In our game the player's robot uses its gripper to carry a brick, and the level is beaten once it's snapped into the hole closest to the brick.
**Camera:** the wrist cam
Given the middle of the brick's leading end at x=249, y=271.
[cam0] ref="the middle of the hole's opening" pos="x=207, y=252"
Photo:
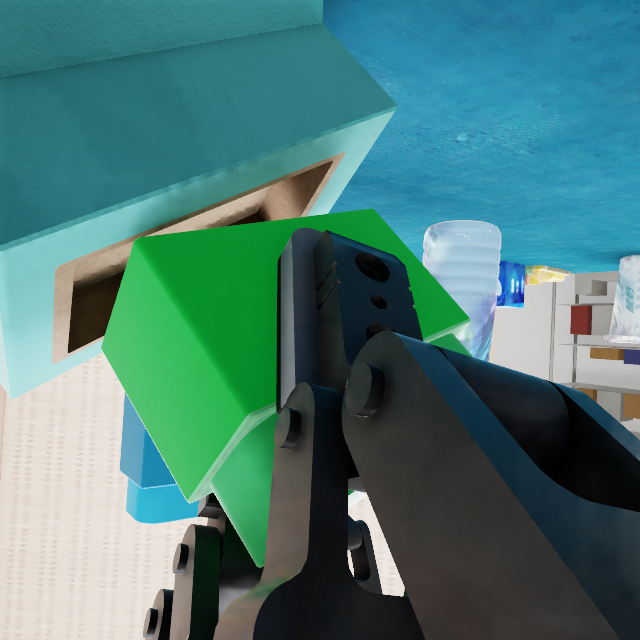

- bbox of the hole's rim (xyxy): [67, 159, 334, 354]
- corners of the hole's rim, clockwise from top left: x=74, y=265, x=334, y=159, x=283, y=244, x=67, y=354
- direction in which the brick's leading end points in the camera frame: [-0.57, -0.75, 0.33]
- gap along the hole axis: 10.4 mm
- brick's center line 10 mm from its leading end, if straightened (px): x=278, y=306
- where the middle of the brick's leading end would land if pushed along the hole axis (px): x=220, y=235
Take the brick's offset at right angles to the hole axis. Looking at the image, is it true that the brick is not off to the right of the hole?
No
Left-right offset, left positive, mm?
-4.5 mm
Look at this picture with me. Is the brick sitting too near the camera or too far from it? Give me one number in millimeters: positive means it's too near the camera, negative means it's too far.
+2.9 mm
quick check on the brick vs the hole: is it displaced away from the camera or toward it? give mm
toward the camera, 2.9 mm
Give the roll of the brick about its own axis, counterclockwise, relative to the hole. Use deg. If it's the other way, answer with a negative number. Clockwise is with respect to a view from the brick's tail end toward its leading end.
-10
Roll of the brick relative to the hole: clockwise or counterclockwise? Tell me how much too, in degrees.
clockwise, 10°
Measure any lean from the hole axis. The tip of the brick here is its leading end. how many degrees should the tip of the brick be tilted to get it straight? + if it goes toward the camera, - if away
+12°
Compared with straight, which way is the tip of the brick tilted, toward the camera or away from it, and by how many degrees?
Away from the camera, 12°
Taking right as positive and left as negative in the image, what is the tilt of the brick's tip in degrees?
3°
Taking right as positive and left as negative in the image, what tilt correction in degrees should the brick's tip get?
-3°
